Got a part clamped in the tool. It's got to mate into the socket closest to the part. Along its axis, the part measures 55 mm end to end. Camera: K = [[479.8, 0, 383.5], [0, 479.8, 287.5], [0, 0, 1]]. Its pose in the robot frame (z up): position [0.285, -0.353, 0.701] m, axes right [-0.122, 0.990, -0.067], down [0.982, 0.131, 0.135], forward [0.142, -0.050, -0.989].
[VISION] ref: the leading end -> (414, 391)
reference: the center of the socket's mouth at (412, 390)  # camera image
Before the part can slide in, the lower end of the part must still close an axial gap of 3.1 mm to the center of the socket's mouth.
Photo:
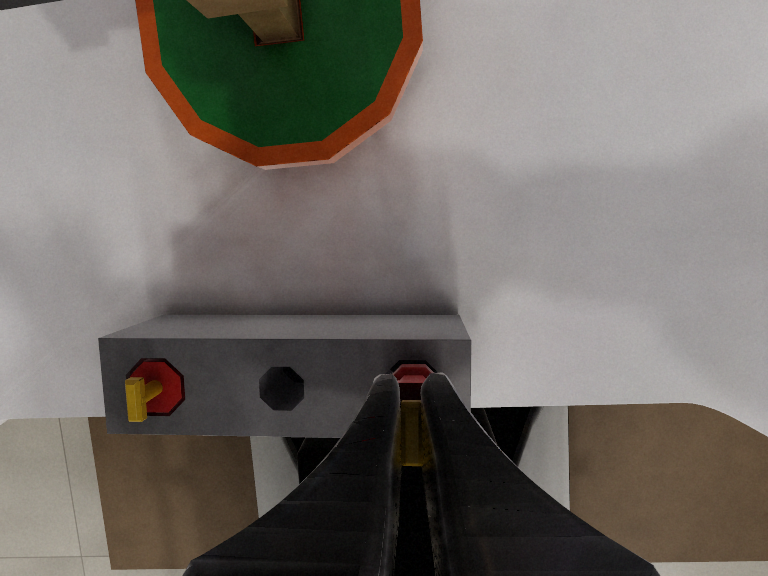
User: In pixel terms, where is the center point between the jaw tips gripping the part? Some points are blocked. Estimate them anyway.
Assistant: (411, 407)
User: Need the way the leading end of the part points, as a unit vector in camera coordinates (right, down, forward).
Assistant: [0.07, 0.04, 1.00]
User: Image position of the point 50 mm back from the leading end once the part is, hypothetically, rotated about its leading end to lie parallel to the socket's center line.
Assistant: (412, 465)
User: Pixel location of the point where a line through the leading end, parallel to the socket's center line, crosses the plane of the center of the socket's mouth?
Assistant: (414, 388)
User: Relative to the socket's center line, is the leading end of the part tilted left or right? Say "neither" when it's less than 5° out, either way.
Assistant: neither
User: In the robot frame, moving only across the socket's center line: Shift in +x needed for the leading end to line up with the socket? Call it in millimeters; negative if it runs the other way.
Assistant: 0.6
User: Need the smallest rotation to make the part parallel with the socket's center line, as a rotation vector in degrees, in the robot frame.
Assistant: [-1, 10, 0]
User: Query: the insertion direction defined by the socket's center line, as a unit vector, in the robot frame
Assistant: [0.00, 0.00, -1.00]
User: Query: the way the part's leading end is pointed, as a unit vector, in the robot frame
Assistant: [0.17, 0.03, -0.99]
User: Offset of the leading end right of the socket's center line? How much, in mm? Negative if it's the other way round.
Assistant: 0.5
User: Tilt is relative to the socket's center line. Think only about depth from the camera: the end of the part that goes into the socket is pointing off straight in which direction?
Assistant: Away from the camera
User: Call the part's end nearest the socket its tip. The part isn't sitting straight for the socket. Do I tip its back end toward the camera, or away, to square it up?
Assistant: Away
